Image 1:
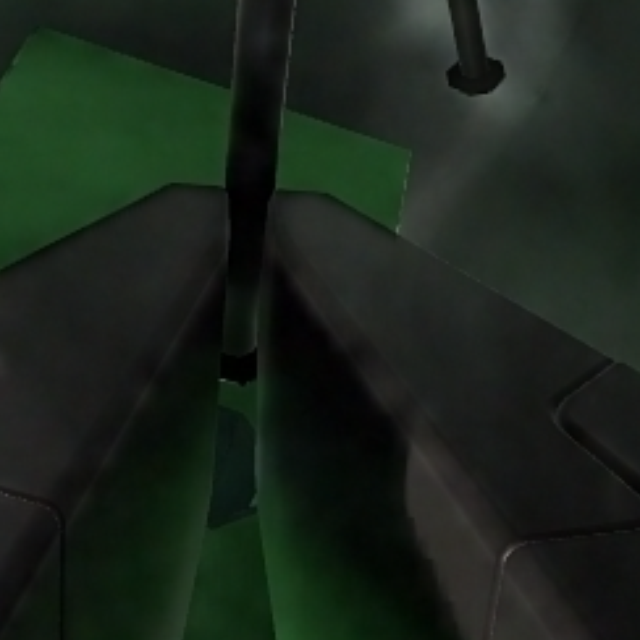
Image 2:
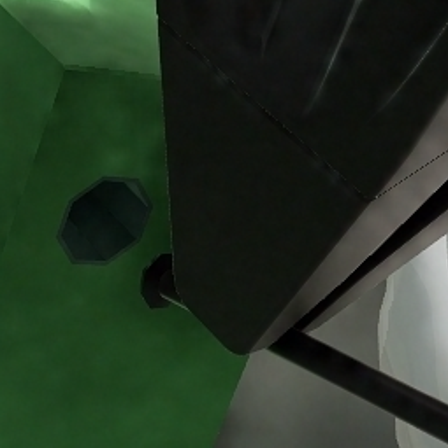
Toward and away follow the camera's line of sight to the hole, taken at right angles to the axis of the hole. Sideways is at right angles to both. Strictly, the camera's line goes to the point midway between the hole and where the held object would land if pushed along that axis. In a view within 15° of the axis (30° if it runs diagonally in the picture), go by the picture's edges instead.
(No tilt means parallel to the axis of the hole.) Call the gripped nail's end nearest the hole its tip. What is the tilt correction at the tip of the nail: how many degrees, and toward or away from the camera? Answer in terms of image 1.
13° toward the camera
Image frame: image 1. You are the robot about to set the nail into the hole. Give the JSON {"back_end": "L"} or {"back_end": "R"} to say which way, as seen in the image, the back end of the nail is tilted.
{"back_end": "L"}
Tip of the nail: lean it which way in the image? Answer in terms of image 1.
Left
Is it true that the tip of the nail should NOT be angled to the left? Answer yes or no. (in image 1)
no
